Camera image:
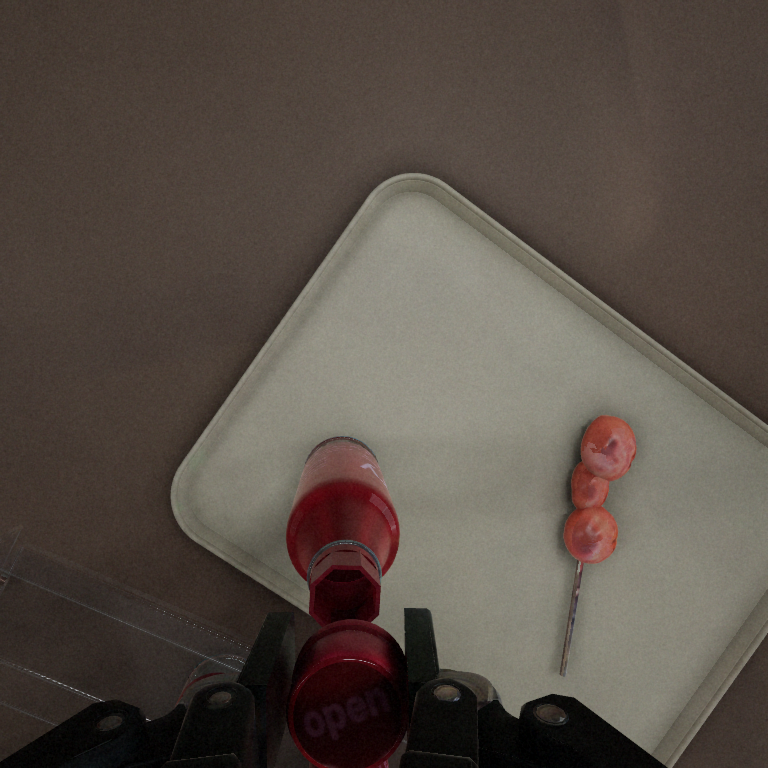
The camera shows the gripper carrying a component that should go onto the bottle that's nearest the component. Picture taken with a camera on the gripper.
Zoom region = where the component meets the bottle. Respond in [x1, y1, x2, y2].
[230, 460, 490, 720]
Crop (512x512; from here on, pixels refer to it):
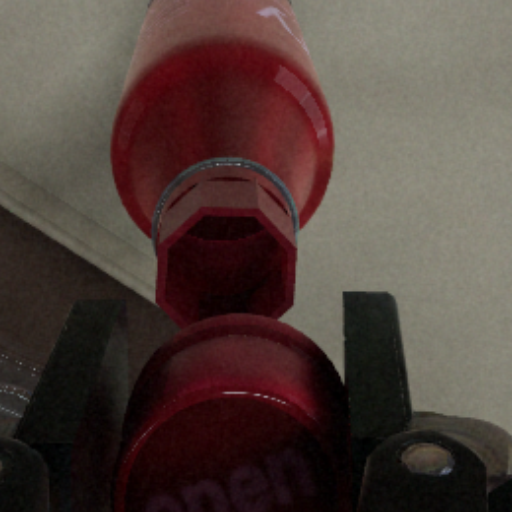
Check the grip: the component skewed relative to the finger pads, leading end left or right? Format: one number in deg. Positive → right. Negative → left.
0
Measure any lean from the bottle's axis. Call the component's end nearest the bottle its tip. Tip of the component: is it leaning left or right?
Right.
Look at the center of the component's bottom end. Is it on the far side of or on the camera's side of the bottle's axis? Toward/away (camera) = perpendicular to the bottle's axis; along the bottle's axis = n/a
Far side
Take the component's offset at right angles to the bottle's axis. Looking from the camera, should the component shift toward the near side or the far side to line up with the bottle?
Near side
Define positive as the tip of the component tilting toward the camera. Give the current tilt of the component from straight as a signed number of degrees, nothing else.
-4
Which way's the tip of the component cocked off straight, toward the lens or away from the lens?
Away
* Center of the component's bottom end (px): (239, 426)
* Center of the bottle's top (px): (226, 275)
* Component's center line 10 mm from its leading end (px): (234, 468)
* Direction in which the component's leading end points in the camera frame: [-0.01, 0.01, 1.00]
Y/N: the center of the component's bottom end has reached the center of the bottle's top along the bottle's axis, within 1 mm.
No
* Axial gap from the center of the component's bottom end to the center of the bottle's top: 37.0 mm
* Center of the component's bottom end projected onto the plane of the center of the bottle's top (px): (233, 297)
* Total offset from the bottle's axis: 3.9 mm
